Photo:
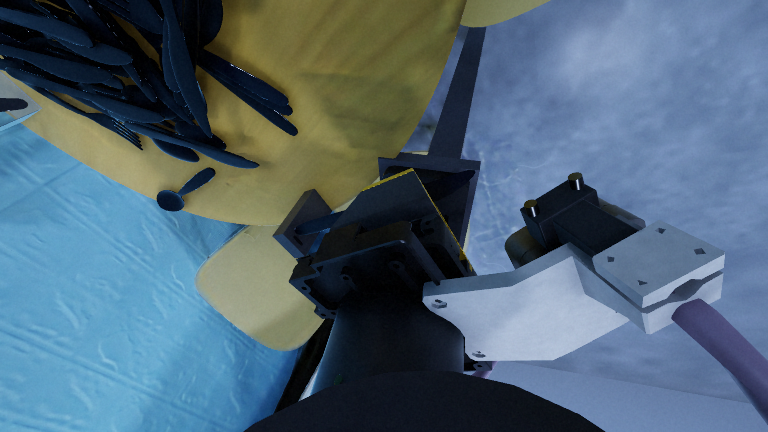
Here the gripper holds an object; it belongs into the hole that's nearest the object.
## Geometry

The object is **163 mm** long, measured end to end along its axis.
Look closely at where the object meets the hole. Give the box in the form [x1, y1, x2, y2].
[260, 180, 360, 280]
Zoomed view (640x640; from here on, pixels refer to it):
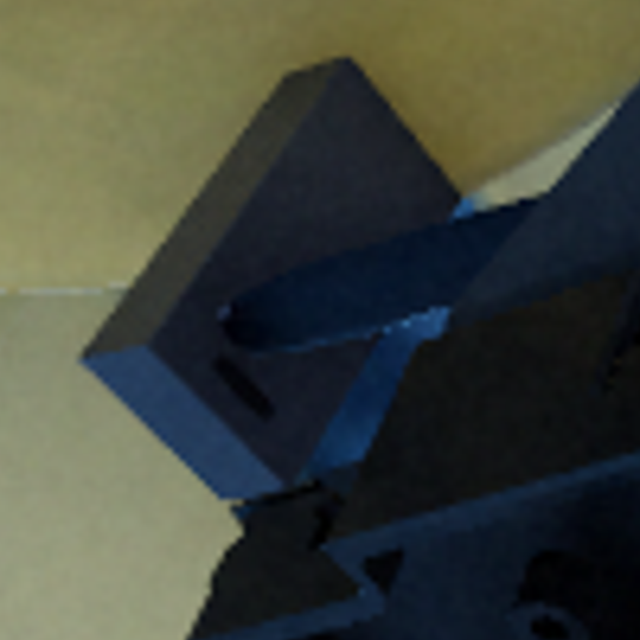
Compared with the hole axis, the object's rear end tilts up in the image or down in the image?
Up
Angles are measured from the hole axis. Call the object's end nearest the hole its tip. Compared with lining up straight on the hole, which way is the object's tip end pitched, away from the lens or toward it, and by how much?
Toward the lens, 2.3°
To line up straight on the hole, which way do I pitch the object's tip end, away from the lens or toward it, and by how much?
Away from the lens, 2.3°
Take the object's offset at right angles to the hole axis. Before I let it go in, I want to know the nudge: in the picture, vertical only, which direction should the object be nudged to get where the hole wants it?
Down
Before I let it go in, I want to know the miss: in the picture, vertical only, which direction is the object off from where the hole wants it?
Up
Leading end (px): (233, 333)
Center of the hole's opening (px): (243, 387)
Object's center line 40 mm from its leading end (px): (447, 269)
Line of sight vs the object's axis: 43.6°
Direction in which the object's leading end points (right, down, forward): [-0.84, 0.23, 0.50]
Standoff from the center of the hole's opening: 0.4 mm
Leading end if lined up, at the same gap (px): (245, 387)
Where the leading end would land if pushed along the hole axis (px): (231, 333)
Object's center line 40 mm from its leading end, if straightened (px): (443, 291)
